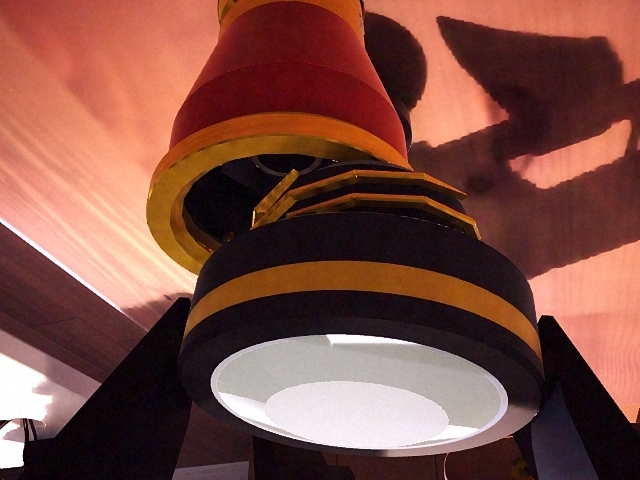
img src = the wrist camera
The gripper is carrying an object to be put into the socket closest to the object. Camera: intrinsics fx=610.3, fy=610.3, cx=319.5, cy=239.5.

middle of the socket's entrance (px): (286, 230)
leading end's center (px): (366, 212)
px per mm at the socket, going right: 5.1
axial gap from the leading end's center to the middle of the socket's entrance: 4.4 mm
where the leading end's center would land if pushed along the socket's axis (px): (365, 193)
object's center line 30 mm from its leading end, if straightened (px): (376, 373)
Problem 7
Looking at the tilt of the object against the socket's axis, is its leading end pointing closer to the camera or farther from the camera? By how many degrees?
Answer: farther, 2 degrees
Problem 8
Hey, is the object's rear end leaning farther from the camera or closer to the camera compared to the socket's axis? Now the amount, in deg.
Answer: closer, 2 degrees
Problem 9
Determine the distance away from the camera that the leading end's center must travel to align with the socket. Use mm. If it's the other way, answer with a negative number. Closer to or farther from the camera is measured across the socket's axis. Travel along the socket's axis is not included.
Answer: 11.5
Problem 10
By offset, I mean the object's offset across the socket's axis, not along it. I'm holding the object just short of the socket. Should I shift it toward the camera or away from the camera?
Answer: I should shift it away from the camera.
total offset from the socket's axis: 18.9 mm
